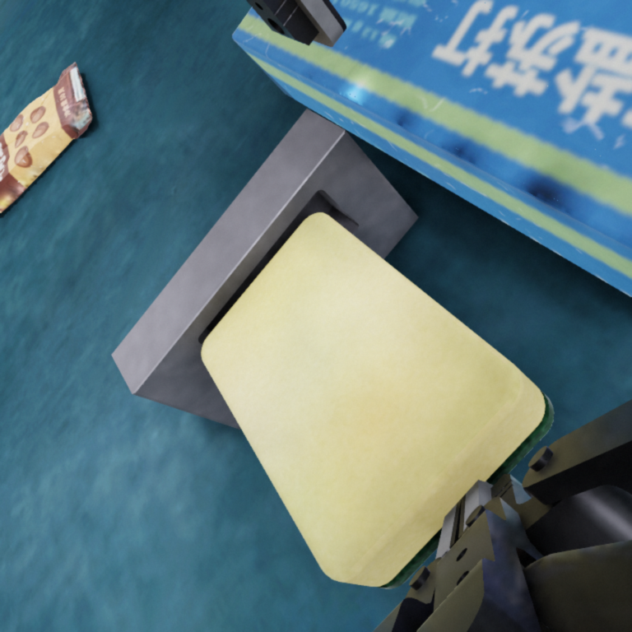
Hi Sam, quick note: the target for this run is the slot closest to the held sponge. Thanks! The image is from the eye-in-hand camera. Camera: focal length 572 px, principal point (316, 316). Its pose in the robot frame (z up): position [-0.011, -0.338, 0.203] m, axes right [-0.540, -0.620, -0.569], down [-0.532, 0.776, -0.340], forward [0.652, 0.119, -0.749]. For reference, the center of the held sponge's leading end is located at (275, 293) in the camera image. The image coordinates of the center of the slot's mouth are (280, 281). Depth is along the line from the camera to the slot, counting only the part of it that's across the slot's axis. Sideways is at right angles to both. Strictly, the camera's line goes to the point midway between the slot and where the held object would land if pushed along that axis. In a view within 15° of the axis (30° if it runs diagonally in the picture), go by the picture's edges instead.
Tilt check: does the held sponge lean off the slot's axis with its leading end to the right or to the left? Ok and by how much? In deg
Right, 2°
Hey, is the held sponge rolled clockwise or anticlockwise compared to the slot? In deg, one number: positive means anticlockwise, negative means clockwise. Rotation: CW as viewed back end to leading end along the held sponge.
0
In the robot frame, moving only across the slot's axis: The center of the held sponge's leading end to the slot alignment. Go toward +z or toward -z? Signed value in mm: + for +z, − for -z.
-1.5
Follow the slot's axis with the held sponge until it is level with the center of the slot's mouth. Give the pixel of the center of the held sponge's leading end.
(271, 288)
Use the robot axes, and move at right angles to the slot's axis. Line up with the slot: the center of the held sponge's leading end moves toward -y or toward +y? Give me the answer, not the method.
-y
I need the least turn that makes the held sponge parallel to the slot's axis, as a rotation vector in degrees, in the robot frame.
[0, -5, 1]
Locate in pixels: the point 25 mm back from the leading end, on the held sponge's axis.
(304, 326)
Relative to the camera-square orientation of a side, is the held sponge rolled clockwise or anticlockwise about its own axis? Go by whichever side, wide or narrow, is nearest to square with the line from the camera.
Anticlockwise
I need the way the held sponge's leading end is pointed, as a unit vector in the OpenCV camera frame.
[-0.47, -0.52, 0.72]
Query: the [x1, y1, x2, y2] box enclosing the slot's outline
[195, 186, 359, 364]
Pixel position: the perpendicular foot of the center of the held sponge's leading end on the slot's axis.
(284, 285)
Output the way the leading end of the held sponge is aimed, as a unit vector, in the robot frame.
[1.00, -0.02, -0.09]
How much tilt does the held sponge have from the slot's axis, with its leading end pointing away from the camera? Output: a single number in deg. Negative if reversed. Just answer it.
5
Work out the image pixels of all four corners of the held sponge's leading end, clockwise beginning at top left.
(308, 210), (348, 245), (246, 366), (199, 342)
